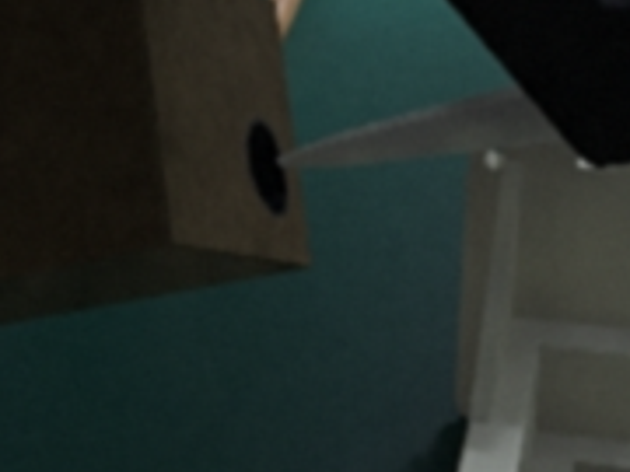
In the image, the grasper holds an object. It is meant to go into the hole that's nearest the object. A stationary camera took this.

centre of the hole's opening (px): (268, 169)
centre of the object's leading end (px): (279, 162)
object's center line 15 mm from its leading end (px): (428, 132)
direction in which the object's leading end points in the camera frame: [-0.88, 0.13, 0.46]
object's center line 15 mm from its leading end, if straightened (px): (426, 129)
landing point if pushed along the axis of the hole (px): (261, 166)
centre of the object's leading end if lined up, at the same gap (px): (286, 165)
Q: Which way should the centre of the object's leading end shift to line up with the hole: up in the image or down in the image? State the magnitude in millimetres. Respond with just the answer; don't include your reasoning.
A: 0.5 mm down
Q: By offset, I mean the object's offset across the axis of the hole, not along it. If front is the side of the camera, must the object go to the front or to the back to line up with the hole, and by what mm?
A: To the back, 1.5 mm.
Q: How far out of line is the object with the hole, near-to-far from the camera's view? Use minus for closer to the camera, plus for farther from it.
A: -1.5 mm
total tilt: 2 degrees
